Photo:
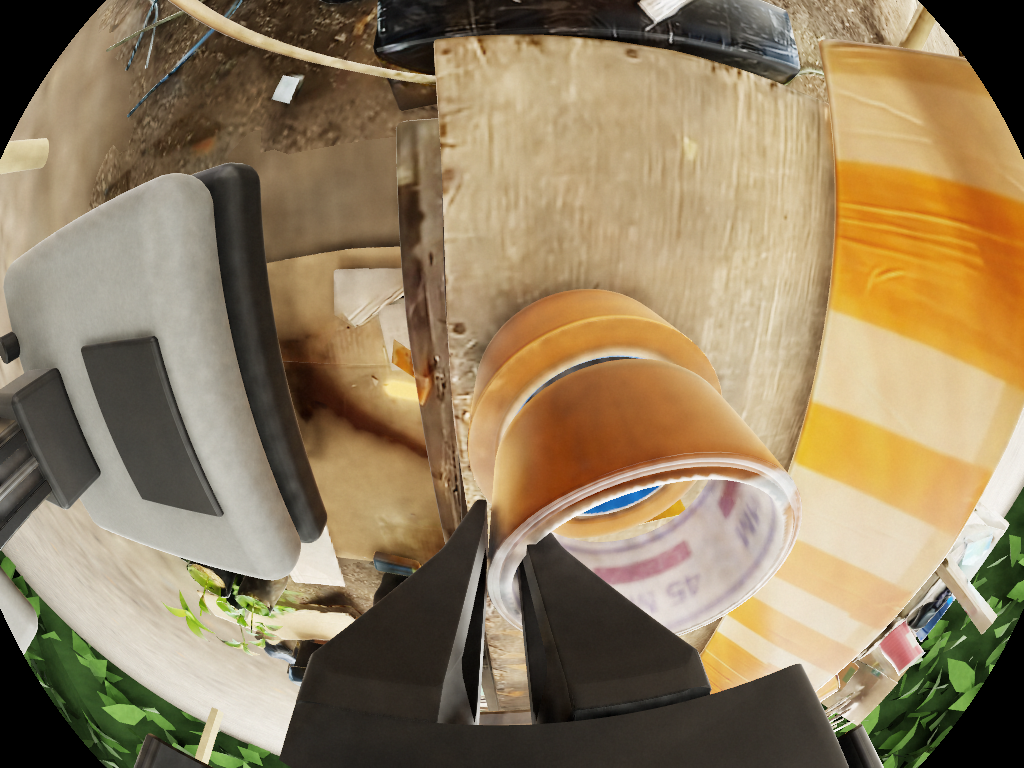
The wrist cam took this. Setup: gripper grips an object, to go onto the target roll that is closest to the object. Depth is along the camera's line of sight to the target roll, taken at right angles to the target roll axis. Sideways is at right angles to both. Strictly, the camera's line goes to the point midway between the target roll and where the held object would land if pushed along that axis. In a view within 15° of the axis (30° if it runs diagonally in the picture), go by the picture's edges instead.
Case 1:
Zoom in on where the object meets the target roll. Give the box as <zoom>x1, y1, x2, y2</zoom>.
<zoom>400, 120, 890, 610</zoom>
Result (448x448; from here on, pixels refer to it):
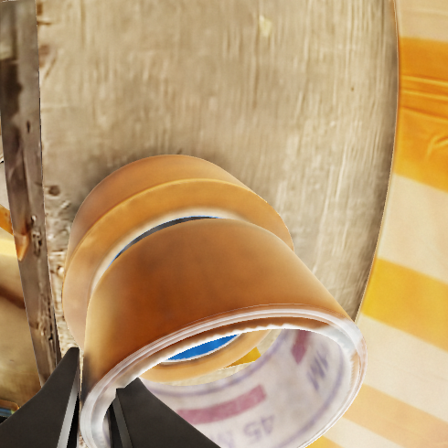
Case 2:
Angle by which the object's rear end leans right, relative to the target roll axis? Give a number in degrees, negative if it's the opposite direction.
-5
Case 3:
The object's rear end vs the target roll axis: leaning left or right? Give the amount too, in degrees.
Left, 5°
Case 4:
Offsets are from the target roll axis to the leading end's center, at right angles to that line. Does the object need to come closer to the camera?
No.
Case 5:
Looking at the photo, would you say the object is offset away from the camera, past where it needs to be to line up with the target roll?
No
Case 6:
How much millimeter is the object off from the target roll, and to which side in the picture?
1.3 mm to the right
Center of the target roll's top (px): (187, 300)
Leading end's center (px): (200, 323)
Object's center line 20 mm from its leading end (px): (210, 361)
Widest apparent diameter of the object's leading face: 223 px
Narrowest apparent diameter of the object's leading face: 169 px
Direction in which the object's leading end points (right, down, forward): [0.04, -0.47, 0.88]
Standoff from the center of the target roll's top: 18.3 mm
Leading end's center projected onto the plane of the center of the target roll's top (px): (189, 297)
